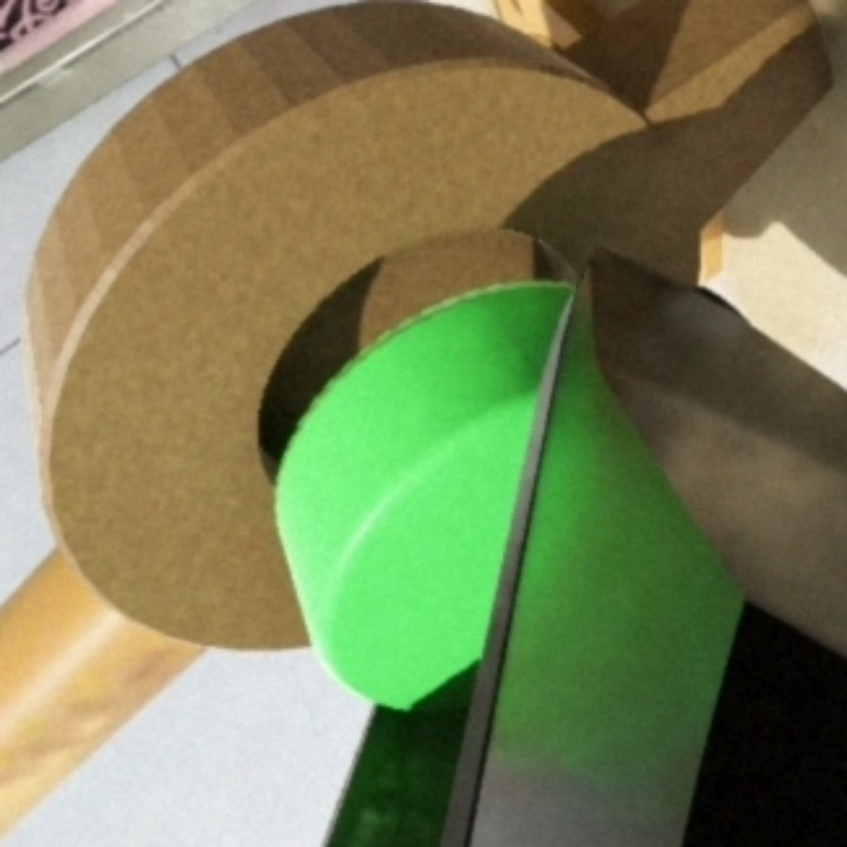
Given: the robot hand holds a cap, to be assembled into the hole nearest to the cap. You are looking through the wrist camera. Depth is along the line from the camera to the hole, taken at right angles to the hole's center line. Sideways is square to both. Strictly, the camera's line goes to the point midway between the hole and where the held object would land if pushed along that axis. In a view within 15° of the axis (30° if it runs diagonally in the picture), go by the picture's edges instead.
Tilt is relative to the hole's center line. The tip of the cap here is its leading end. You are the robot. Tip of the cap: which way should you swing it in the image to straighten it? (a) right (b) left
b
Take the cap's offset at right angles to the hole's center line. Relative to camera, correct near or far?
Far
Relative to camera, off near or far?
Near
